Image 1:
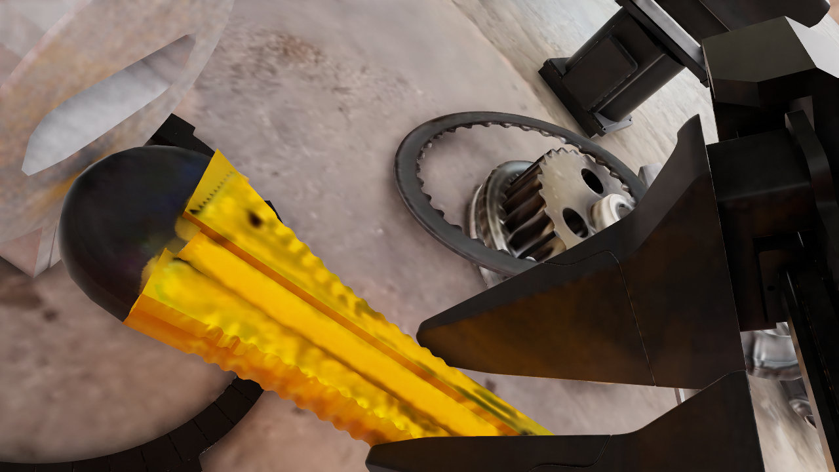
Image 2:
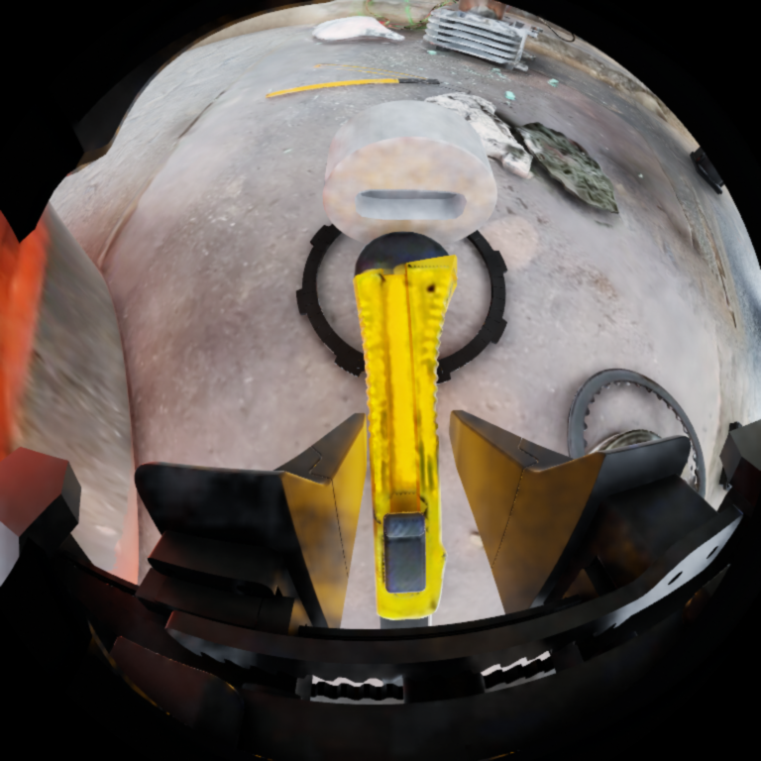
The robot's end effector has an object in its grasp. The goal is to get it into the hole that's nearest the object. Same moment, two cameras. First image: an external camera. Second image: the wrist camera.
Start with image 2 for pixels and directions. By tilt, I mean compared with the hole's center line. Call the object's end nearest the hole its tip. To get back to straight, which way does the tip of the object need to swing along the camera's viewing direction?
Toward the camera
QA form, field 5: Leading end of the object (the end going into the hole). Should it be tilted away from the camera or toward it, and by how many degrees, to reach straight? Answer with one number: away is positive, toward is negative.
-4°
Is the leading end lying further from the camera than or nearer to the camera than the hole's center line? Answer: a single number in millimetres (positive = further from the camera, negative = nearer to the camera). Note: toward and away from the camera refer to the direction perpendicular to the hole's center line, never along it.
20.5
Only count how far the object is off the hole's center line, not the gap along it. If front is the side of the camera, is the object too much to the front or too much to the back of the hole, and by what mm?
Too much to the back, 20.5 mm.
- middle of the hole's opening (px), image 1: (119, 99)
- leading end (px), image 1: (87, 175)
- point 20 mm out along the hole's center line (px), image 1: (209, 169)
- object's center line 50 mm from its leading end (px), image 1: (294, 310)
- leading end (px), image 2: (401, 236)
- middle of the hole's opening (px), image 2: (410, 205)
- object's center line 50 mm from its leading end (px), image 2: (409, 338)
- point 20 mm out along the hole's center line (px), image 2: (413, 245)
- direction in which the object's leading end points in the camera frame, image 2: [-0.03, -0.97, 0.23]
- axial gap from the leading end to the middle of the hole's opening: 0.5 mm
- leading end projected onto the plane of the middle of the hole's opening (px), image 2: (401, 235)
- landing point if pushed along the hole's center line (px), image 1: (85, 173)
